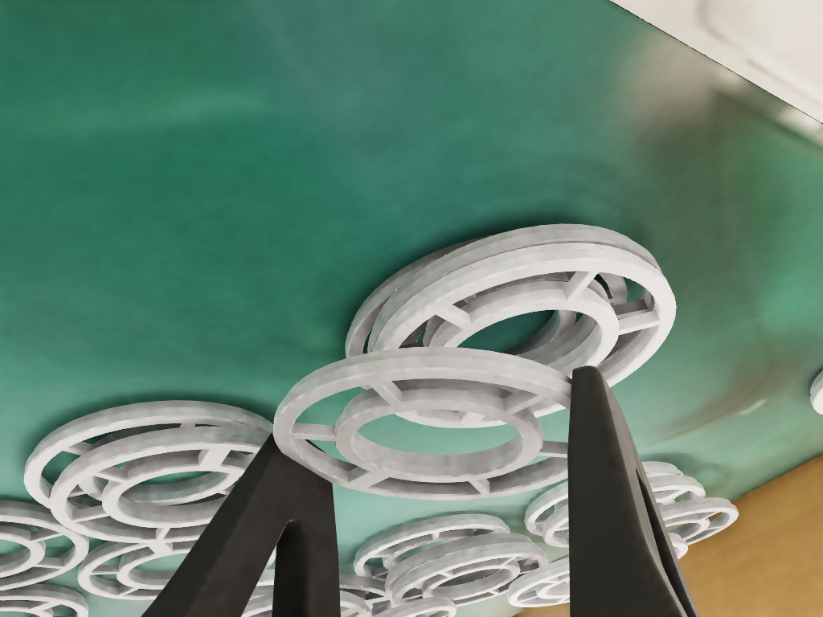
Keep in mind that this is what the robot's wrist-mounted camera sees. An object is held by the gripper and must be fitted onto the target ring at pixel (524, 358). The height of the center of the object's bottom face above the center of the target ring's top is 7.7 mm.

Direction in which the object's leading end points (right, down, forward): [0.03, -0.84, 0.54]
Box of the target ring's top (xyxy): [372, 261, 676, 431]
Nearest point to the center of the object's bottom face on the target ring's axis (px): (537,398)
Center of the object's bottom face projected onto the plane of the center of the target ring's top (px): (428,381)
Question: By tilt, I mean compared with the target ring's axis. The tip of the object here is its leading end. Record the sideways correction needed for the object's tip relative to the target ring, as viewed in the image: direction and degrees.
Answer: Left, 13°
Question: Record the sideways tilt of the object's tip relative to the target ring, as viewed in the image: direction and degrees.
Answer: Right, 13°
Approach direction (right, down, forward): [-0.20, -0.81, 0.55]
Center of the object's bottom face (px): (438,421)
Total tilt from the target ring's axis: 13°
